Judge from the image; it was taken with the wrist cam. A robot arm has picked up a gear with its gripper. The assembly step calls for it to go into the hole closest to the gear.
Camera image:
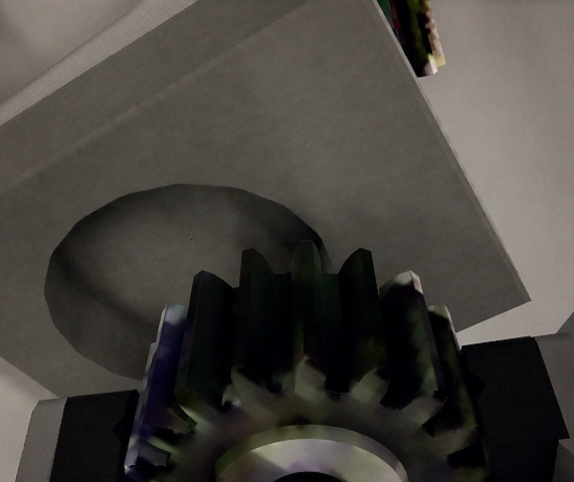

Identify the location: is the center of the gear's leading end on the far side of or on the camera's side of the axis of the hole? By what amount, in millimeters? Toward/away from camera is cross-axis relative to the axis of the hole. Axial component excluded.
camera's side, 1.1 mm
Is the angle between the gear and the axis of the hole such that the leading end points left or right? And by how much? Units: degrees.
right, 6°
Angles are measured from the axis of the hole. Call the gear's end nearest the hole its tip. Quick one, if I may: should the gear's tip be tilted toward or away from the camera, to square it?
Toward
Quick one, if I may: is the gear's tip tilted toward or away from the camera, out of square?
Away
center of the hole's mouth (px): (192, 297)
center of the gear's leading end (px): (304, 366)
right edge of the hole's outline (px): (335, 284)
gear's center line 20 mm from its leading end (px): (306, 464)
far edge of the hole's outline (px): (206, 385)
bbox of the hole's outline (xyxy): [44, 184, 334, 385]
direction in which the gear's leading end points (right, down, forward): [0.02, -0.56, 0.83]
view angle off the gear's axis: 44°
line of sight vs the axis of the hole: 46°
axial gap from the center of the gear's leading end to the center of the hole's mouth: 19.0 mm
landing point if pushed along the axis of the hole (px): (291, 284)
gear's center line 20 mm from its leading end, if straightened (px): (321, 476)
